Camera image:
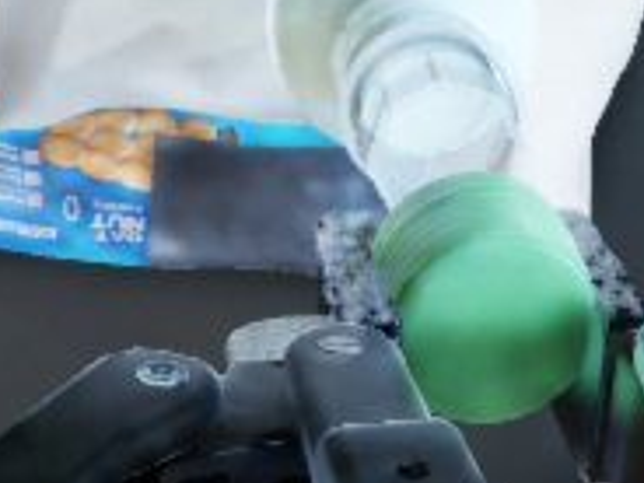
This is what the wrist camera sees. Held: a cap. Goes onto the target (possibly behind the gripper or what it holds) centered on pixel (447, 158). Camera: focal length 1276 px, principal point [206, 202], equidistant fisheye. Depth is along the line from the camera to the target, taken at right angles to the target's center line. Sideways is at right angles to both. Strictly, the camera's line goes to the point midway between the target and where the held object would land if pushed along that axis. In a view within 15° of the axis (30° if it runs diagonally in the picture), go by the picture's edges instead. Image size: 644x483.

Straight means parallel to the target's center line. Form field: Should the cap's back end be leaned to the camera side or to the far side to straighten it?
The back end should be leaned 3° to the camera side.

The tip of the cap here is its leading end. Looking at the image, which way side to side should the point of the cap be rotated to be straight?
Right

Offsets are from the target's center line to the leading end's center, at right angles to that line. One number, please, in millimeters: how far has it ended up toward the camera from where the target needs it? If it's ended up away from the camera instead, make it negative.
-12.4 mm

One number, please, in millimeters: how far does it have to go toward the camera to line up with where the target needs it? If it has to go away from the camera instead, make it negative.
+12.4 mm
